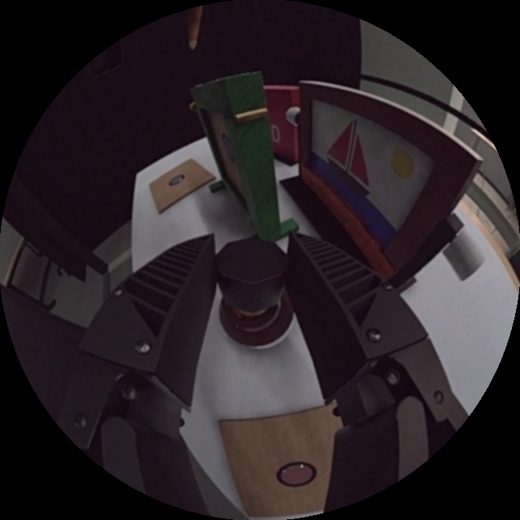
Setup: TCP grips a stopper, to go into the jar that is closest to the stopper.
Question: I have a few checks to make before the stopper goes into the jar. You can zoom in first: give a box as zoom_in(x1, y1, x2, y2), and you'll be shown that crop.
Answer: zoom_in(210, 250, 320, 360)
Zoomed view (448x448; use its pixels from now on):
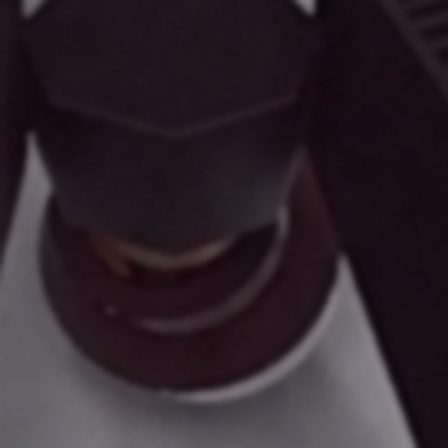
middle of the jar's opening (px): (161, 201)
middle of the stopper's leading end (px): (170, 208)
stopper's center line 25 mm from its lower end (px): (170, 55)
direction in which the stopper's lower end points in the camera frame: [-0.03, 0.80, 0.60]
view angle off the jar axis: 21°
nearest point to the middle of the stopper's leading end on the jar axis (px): (149, 183)
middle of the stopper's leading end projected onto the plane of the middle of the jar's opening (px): (180, 224)
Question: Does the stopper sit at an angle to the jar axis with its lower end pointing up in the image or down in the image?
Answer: down
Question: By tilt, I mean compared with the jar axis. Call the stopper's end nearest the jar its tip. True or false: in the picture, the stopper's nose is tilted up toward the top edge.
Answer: False
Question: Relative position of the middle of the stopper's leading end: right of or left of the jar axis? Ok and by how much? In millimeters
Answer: right, 2.8 mm
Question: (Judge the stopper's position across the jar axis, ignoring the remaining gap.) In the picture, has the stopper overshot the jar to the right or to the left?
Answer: It has overshot to the right.
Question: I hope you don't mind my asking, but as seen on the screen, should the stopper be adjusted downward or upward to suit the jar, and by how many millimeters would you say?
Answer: Upward, 3.5 mm
